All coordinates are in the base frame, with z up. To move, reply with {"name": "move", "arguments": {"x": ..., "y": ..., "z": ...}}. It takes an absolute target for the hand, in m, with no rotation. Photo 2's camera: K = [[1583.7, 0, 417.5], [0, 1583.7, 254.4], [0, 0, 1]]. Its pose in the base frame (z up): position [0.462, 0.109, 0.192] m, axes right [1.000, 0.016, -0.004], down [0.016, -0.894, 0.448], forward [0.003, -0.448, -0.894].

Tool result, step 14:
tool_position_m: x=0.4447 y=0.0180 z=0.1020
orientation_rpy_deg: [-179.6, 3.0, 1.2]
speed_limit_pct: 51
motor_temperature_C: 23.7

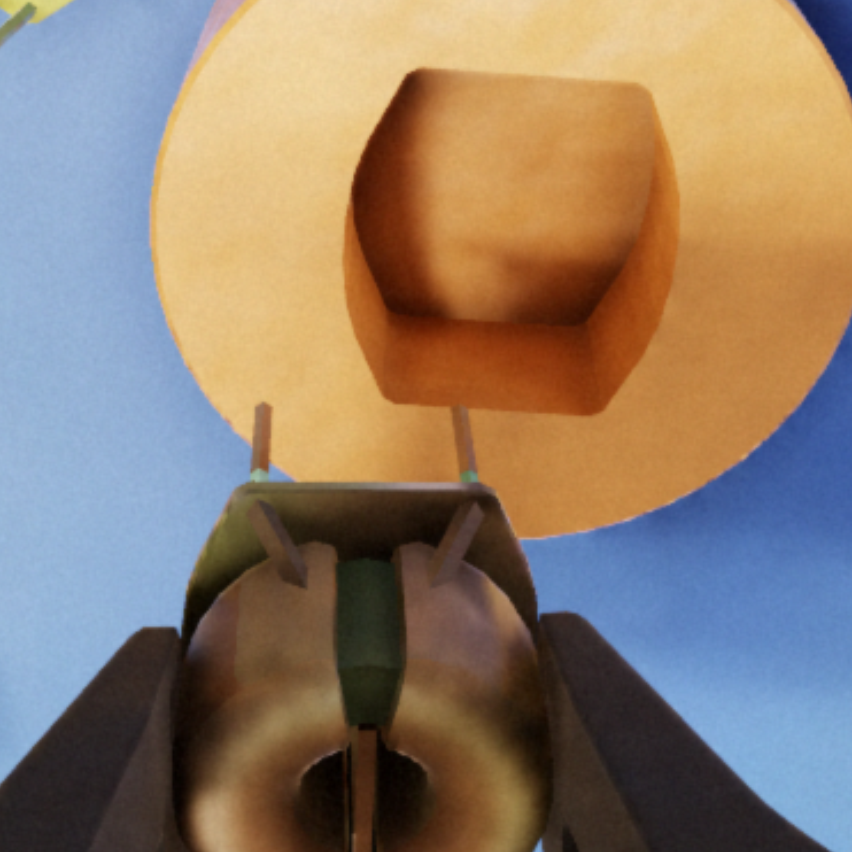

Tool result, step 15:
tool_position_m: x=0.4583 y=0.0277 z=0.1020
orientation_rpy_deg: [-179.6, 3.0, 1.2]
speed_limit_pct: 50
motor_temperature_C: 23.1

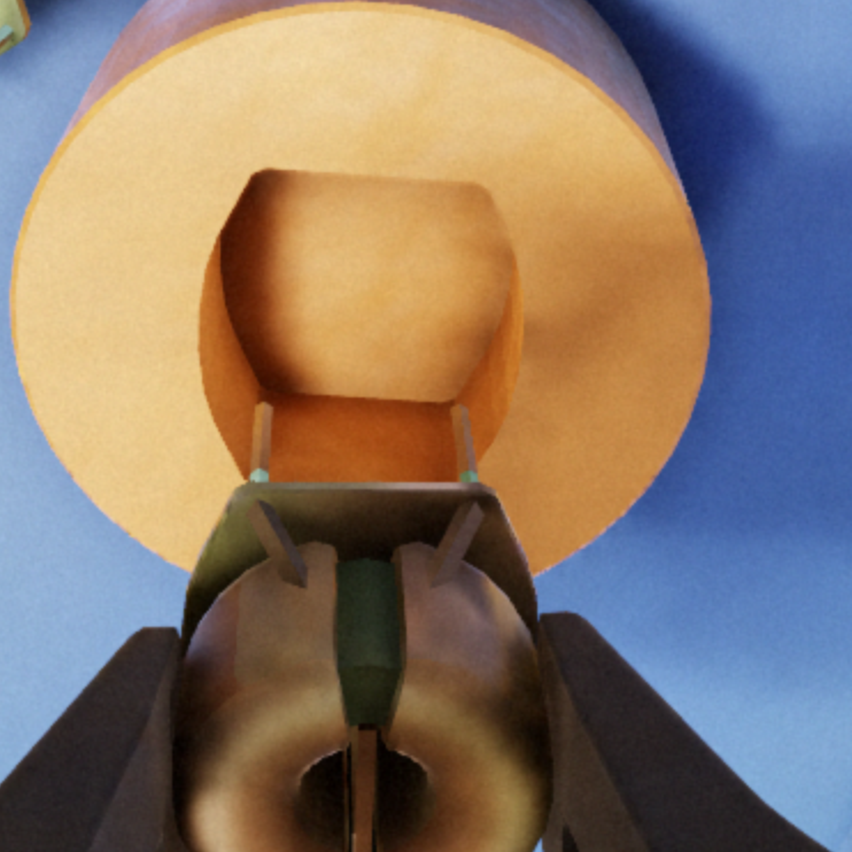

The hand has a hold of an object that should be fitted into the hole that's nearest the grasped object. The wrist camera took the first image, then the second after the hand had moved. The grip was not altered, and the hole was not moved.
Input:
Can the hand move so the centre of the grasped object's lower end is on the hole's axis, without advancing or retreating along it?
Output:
{"name": "move", "arguments": {"x": 0.4578, "y": 0.0354, "z": 0.1020}}
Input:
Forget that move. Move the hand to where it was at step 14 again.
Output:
{"name": "move", "arguments": {"x": 0.4447, "y": 0.0180, "z": 0.1020}}
